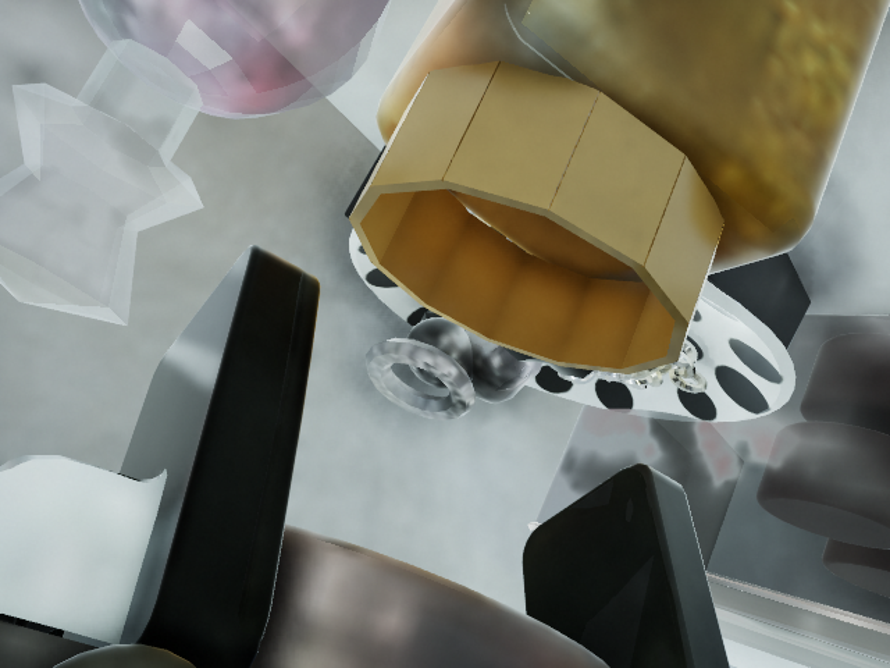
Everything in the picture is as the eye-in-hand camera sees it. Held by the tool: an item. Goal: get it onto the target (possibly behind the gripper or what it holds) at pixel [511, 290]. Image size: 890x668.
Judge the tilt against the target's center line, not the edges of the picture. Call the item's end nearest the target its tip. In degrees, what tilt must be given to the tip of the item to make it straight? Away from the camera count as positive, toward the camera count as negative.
-8°
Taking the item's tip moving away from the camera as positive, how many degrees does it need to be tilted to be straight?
-8°
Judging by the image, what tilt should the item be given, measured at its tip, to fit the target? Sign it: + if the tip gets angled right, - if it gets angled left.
4°
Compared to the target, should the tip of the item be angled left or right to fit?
Right.
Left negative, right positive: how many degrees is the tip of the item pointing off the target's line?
-4°
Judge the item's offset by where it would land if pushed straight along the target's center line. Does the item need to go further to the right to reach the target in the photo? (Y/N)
N
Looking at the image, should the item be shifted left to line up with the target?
Yes
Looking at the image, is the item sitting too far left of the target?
No
